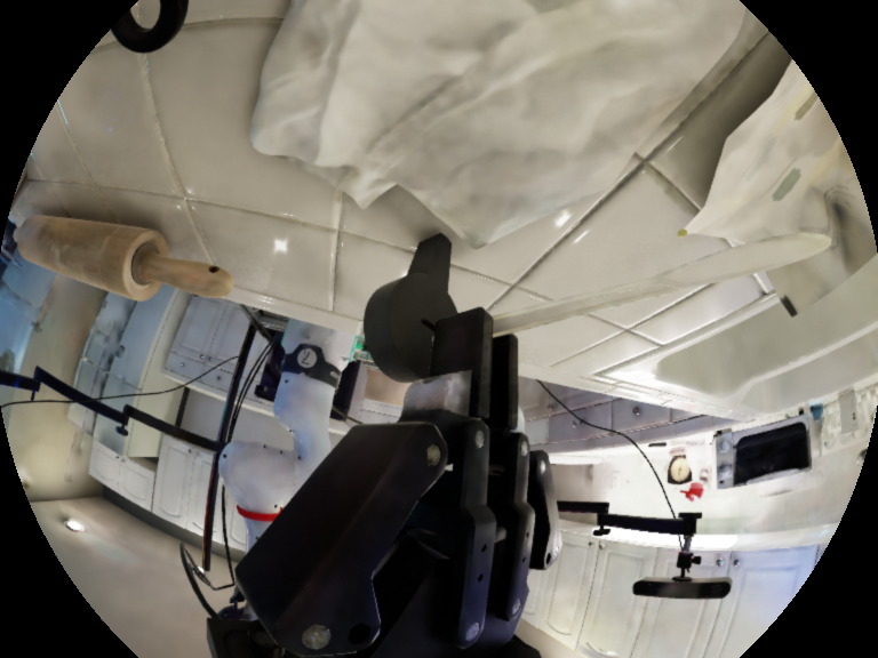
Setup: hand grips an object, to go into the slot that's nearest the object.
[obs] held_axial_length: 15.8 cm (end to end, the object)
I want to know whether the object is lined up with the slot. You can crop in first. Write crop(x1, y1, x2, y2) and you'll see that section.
crop(420, 280, 570, 430)
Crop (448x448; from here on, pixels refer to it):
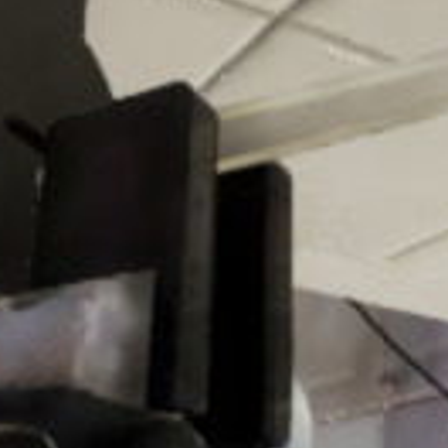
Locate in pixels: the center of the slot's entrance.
(31, 137)
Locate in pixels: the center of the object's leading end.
(41, 184)
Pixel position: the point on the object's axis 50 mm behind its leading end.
(375, 103)
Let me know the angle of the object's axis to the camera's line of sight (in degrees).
50.3°
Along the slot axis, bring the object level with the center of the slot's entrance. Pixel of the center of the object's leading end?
(30, 186)
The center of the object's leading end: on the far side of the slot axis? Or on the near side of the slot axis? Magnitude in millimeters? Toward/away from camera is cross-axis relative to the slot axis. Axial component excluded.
Near side, 2.6 mm
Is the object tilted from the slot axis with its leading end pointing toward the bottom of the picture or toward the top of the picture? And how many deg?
Down, 1.5°
